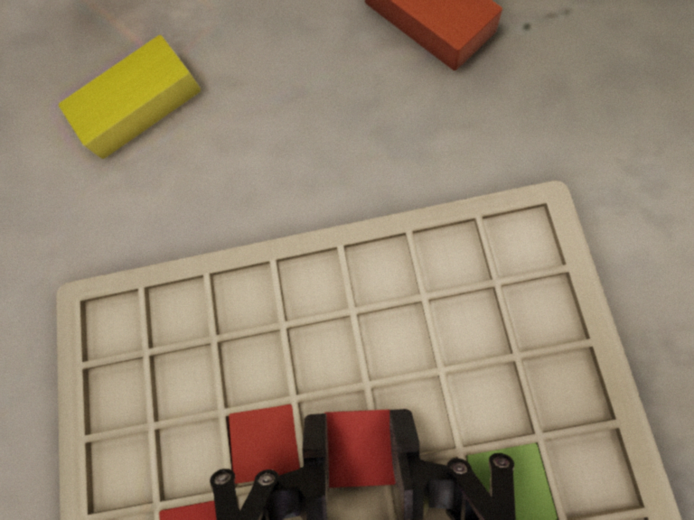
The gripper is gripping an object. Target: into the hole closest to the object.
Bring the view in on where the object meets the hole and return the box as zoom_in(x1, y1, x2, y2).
zoom_in(290, 310, 500, 520)
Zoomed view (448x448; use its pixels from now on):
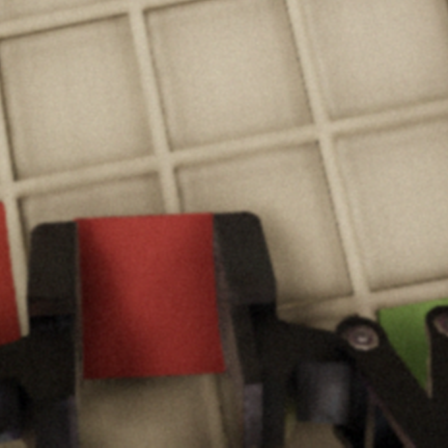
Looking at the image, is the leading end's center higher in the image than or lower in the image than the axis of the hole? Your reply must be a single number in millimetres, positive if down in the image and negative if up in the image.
4.9
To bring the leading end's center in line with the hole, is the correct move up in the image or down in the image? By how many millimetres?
Up, 4.9 mm
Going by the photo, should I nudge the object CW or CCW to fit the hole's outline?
Nudge it 8° CCW.
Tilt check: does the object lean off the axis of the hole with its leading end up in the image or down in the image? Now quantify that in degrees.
Down, 1 deg
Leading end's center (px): (147, 291)
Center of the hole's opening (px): (100, 260)
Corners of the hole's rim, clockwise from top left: (15, 197), (158, 169), (188, 325), (39, 353)
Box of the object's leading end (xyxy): [71, 211, 226, 375]
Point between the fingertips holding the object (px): (147, 268)
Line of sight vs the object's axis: 7 deg
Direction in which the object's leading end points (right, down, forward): [-0.01, 0.26, 0.97]
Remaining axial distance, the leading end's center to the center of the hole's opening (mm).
Hard to tell from nearly end-on: about 0 to 16 mm. A side view would settle it.
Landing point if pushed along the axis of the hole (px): (148, 289)
